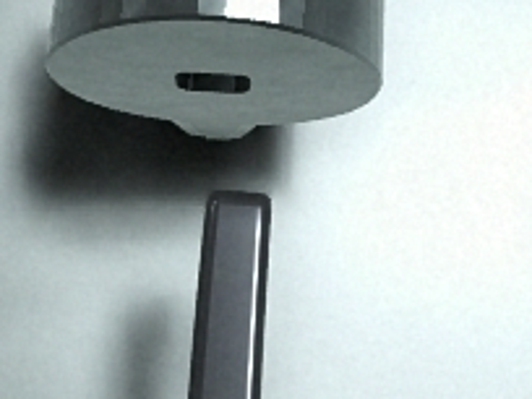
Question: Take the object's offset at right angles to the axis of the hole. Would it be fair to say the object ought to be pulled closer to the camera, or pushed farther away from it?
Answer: pushed

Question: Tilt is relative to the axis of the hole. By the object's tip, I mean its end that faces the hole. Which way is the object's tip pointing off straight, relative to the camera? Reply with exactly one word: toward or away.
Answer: away

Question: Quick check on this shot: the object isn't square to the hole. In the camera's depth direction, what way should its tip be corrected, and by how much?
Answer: Toward the camera, 6.0°

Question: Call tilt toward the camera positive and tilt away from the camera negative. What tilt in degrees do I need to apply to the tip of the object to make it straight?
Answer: +6.0°

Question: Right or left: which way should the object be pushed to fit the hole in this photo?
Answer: It should be pushed to the left.

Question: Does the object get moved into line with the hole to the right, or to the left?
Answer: left

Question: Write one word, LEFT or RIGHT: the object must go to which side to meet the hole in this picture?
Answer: LEFT
